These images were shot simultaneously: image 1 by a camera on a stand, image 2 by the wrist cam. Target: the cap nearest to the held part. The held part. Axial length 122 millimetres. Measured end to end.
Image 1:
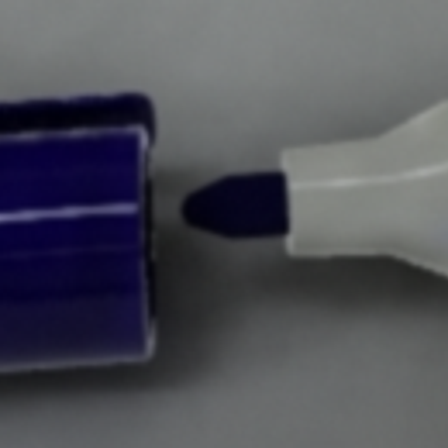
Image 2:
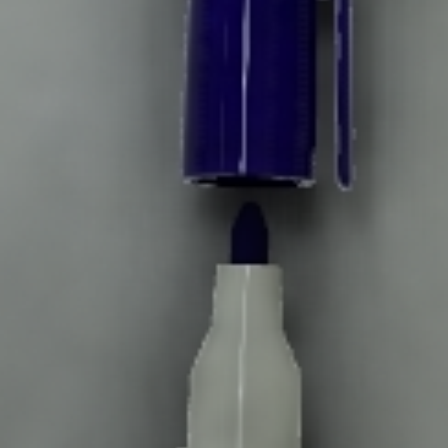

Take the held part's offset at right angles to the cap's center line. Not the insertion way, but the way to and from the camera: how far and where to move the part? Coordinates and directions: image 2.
2 mm farther from the camera
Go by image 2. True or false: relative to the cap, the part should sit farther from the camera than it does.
True
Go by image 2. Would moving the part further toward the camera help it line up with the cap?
No
